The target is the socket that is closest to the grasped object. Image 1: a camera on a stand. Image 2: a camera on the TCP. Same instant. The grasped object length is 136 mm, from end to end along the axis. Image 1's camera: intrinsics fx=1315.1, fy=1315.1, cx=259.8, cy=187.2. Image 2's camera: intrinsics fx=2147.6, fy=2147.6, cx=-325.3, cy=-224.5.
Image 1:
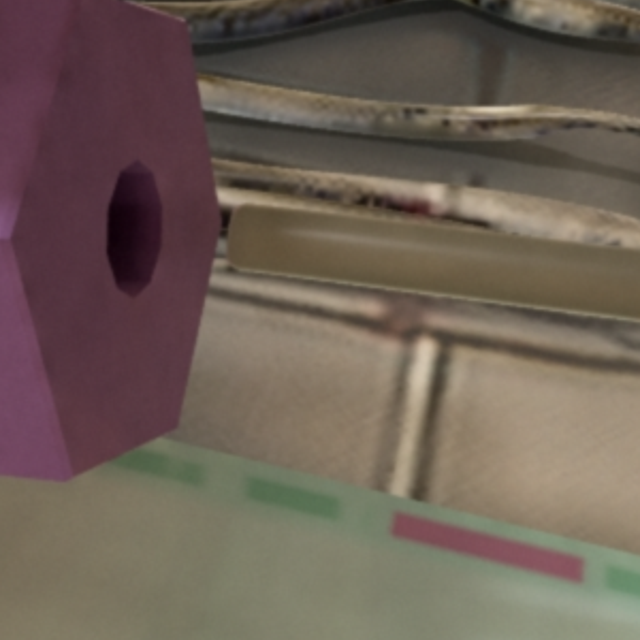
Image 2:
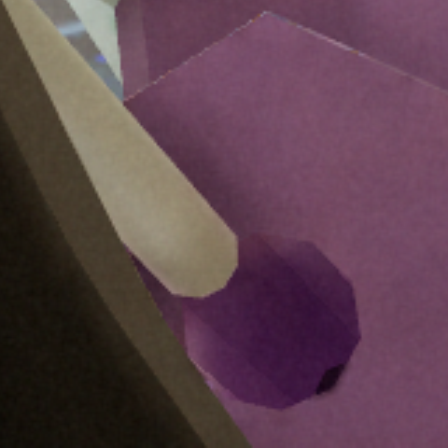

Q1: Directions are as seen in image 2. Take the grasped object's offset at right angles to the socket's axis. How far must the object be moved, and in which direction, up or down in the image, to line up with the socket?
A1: 1.8 mm down
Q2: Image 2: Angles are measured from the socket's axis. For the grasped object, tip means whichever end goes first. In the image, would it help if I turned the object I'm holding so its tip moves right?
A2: No
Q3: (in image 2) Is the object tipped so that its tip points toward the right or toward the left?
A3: Its tip points toward the right.
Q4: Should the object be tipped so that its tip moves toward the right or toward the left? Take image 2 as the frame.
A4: Its tip should move toward the left.
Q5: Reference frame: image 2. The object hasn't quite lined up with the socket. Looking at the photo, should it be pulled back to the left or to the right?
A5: It should be pulled back to the right.
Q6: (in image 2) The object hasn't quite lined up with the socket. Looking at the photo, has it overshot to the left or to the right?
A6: It has overshot to the left.
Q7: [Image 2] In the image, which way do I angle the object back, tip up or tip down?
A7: Tip up
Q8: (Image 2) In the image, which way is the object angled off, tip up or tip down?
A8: Tip down
